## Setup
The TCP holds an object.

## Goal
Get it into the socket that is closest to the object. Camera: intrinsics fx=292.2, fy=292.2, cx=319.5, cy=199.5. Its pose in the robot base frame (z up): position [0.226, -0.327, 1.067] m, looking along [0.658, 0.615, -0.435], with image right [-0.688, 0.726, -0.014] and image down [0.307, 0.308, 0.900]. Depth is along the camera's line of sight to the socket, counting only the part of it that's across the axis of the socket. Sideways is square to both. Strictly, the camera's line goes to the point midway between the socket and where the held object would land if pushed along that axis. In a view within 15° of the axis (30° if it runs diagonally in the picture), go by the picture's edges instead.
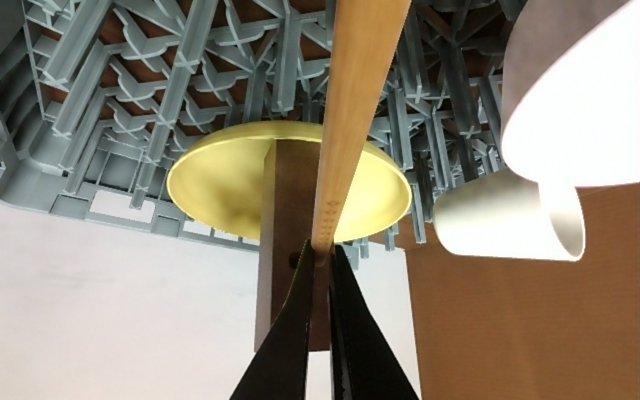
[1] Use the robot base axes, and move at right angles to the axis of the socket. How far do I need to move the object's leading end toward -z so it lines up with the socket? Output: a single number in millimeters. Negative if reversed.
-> +3.1
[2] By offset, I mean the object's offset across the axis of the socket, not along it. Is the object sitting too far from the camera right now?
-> Yes
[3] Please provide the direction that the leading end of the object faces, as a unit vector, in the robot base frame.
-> [0.76, 0.64, -0.02]
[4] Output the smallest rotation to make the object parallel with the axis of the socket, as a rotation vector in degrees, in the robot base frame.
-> [0, -1, -20]
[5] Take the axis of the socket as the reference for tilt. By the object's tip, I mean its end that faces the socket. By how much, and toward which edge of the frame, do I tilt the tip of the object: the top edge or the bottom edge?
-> 11° toward the top edge
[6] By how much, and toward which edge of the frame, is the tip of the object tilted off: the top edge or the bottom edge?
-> 11° toward the bottom edge
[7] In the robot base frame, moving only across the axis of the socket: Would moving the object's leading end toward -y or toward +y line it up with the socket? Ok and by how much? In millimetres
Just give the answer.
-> 3.6 mm -y
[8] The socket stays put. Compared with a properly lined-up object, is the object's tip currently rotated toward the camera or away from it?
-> The tip is rotated 18° away from the camera.
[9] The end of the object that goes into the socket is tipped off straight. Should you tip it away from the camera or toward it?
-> toward
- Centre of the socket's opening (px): [297, 260]
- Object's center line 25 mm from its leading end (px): [320, 245]
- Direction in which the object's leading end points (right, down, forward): [-0.06, 0.42, 0.91]
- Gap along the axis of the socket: 17.6 mm
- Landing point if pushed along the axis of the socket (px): [303, 267]
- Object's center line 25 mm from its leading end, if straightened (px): [342, 245]
